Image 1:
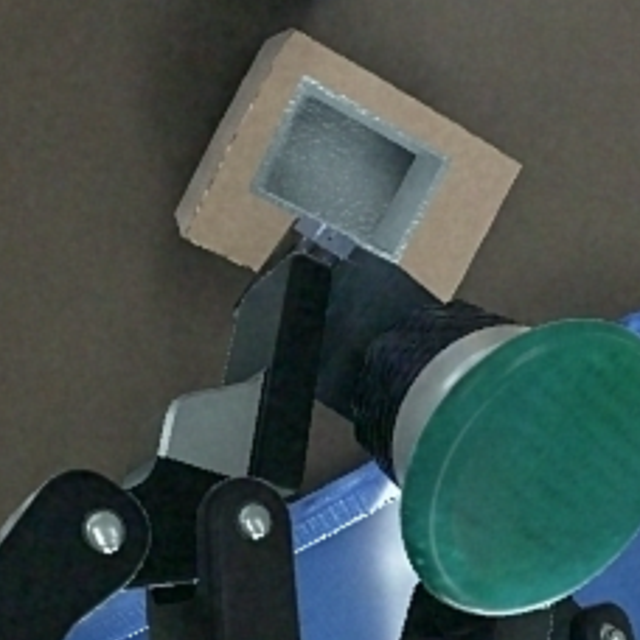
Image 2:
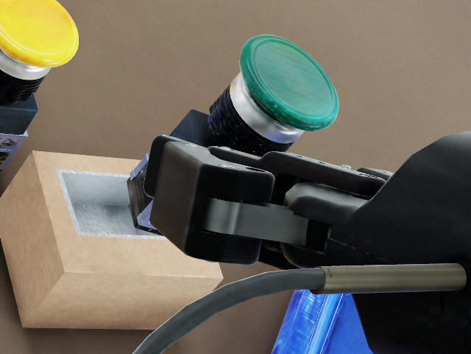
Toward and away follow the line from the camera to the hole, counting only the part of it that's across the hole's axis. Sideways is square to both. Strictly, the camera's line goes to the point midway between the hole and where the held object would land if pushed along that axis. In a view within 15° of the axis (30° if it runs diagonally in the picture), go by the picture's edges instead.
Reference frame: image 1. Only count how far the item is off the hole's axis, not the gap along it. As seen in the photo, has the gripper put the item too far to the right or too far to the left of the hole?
It has put it too far to the left.
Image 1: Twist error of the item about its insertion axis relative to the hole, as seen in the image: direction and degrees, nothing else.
clockwise 11°
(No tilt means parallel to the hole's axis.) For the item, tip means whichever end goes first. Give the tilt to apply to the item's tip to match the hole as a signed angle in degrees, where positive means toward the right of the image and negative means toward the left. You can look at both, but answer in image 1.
+5°
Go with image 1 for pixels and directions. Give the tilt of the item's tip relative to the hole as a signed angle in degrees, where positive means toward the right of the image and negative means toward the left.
-5°
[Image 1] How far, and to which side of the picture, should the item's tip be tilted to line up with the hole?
5° to the right
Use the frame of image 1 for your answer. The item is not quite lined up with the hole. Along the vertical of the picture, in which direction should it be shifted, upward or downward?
Upward
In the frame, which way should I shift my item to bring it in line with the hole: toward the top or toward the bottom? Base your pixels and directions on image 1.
top
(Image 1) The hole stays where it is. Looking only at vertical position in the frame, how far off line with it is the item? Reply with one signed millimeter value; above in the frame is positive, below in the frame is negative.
-24 mm
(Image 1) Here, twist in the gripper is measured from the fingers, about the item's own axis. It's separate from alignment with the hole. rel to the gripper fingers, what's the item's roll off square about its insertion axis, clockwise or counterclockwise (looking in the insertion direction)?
clockwise
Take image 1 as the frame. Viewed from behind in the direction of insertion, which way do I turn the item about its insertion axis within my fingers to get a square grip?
Anticlockwise
